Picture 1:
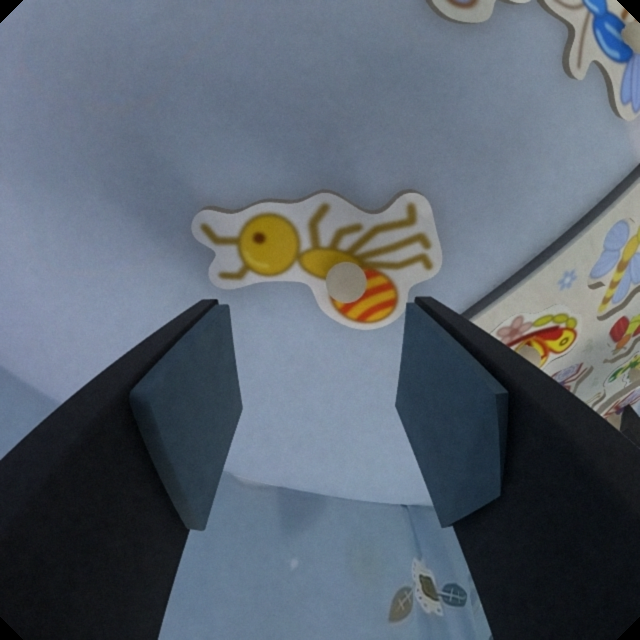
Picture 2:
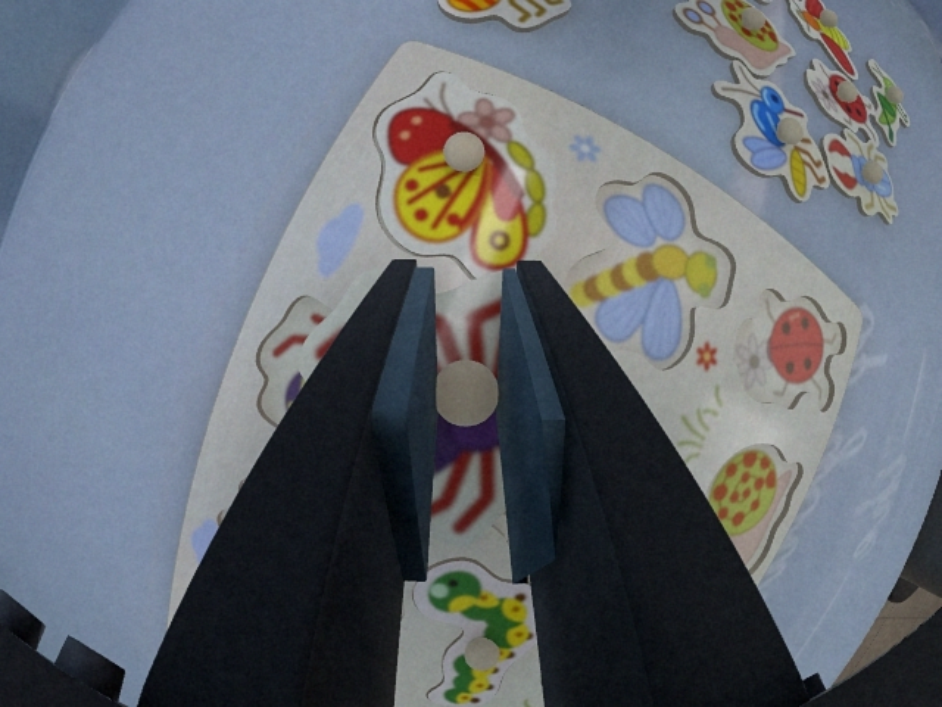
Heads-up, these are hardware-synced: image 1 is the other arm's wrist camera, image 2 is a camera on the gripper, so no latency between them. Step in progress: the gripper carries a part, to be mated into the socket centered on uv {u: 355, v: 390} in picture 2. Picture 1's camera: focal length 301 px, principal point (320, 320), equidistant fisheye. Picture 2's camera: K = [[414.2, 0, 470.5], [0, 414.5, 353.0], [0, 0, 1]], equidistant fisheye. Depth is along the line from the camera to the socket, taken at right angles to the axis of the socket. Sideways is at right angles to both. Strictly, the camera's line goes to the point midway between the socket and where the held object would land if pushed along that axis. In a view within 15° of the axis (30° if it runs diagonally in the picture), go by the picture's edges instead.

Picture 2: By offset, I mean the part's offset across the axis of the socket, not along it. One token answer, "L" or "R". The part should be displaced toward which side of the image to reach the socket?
L
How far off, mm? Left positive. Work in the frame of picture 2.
-30 mm
